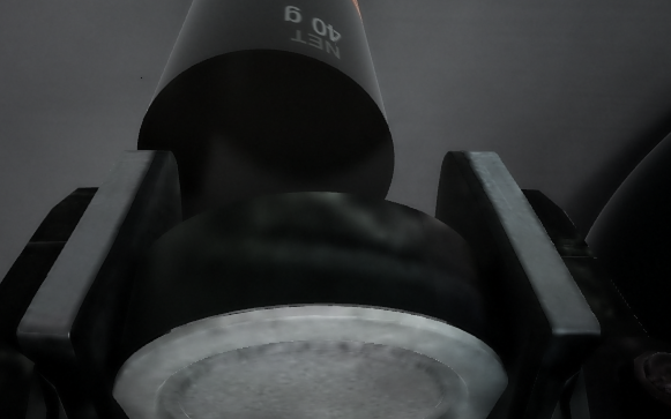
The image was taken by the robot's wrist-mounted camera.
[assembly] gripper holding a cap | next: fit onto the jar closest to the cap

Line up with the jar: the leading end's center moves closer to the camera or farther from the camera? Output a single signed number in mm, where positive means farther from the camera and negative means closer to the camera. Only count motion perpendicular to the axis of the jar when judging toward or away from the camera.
0.6

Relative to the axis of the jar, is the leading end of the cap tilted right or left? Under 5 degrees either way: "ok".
ok

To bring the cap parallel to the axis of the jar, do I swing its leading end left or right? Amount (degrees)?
1 degree right

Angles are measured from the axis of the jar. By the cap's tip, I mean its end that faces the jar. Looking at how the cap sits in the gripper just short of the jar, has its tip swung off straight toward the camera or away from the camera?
Its tip has swung 13° toward the camera.

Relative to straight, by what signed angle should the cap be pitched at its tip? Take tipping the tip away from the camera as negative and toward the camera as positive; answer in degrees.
-13°

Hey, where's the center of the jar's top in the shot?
[267, 169]

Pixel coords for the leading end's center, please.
[309, 302]

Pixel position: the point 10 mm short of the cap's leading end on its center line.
[311, 384]

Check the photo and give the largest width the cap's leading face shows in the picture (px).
348

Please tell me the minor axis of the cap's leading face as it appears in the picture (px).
180

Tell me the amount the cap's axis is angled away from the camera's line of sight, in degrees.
60

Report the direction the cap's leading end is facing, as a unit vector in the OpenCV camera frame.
[-0.03, -0.76, 0.65]

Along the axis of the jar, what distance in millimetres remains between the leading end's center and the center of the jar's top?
28.4 mm

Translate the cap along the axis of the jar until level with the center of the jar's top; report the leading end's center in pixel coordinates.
[306, 167]

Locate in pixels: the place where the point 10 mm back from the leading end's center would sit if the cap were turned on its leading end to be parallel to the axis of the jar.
[311, 373]
